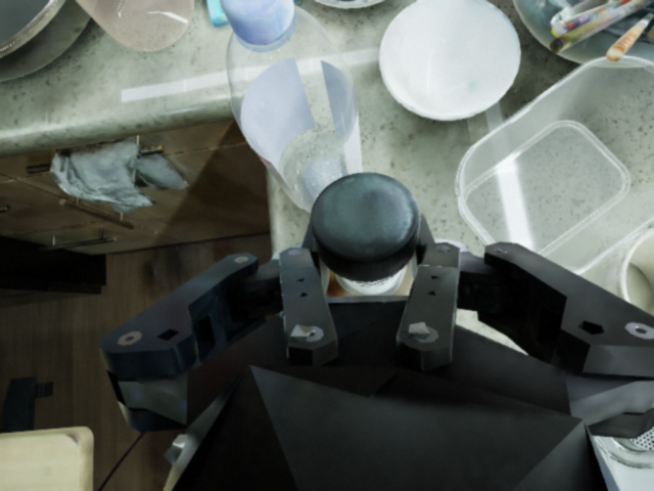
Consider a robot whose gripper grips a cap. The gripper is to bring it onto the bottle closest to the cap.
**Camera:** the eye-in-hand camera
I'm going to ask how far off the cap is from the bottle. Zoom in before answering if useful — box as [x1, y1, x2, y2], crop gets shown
[270, 150, 420, 300]
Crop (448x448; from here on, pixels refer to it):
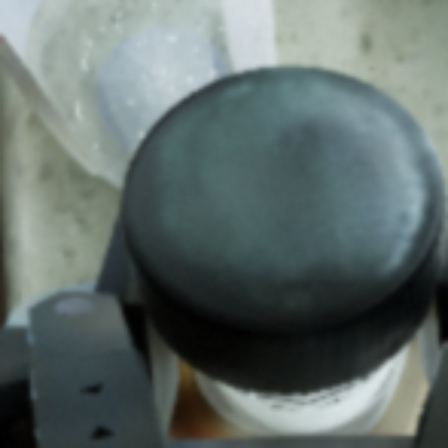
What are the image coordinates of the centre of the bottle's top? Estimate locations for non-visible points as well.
[294, 292]
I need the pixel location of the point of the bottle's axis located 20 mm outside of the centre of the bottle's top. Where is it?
[292, 269]
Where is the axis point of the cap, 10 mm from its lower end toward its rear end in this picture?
[283, 213]
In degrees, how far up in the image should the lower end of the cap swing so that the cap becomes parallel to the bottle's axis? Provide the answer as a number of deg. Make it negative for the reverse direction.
22
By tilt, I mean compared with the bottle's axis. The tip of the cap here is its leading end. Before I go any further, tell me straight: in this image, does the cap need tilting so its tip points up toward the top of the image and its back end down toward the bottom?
Yes
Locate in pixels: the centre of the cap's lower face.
[286, 256]
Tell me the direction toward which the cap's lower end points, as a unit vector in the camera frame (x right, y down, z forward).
[0.13, 0.52, 0.85]
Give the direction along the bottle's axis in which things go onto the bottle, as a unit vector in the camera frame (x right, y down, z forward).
[0.12, 0.17, 0.98]
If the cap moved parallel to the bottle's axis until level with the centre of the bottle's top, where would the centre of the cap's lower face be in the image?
[289, 290]
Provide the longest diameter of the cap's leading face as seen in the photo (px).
305
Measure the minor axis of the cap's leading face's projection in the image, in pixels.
260
